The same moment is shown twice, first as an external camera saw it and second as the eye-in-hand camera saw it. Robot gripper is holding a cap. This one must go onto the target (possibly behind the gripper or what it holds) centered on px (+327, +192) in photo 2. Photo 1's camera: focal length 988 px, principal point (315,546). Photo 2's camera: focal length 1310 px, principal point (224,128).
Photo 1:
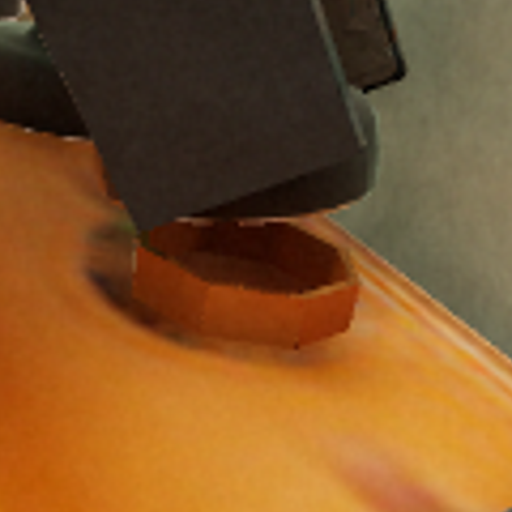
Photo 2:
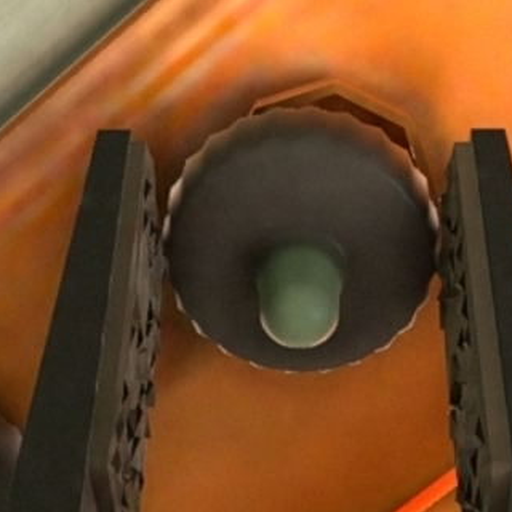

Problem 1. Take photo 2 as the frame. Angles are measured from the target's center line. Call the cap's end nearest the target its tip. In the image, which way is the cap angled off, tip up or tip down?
Tip up
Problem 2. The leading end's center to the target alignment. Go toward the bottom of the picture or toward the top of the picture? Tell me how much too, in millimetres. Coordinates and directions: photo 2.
Up, 3.3 mm
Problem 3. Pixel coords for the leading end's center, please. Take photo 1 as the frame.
(240,185)
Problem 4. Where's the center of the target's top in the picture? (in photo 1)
(249,246)
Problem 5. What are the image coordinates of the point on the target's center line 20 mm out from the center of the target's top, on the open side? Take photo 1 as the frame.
(280,83)
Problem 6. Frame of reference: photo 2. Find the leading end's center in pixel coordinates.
(300,226)
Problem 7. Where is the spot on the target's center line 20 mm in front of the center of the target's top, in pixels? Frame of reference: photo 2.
(329,230)
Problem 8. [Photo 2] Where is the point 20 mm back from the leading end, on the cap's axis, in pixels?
(299,305)
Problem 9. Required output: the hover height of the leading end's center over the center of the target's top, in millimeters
6.1 mm
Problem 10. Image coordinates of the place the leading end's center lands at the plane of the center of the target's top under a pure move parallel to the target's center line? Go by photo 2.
(300,215)
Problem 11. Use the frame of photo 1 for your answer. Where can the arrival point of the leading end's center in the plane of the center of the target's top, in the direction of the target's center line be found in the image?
(232,231)
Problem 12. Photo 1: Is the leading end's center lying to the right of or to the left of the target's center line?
Left
